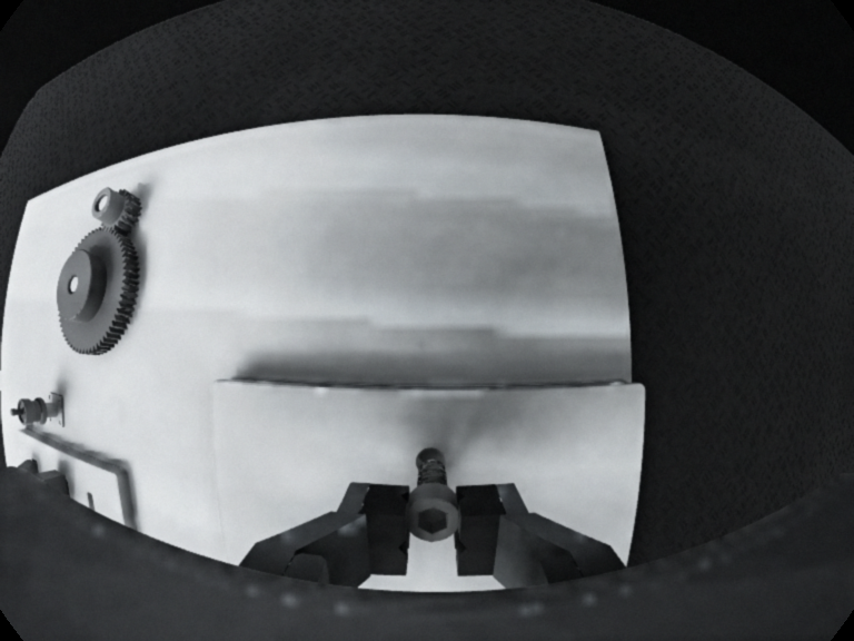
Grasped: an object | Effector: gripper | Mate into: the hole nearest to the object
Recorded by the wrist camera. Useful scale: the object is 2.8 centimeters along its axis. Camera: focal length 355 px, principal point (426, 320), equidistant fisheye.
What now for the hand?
Swing the object's back end 9 degrees closer to the camera, pivoting on its leading end. Shift the object 2.3 mm closer to the camera. Then guide it straight in.

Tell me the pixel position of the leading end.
(432, 470)

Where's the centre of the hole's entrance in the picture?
(430, 461)

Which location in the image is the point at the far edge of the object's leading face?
(432, 482)

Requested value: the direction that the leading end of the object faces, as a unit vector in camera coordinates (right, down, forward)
[0.01, -0.02, 1.00]

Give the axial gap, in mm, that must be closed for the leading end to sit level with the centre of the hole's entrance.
2.4 mm

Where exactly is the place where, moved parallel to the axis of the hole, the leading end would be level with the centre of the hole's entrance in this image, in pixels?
(431, 468)

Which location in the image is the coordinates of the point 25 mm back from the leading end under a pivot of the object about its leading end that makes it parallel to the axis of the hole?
(434, 499)
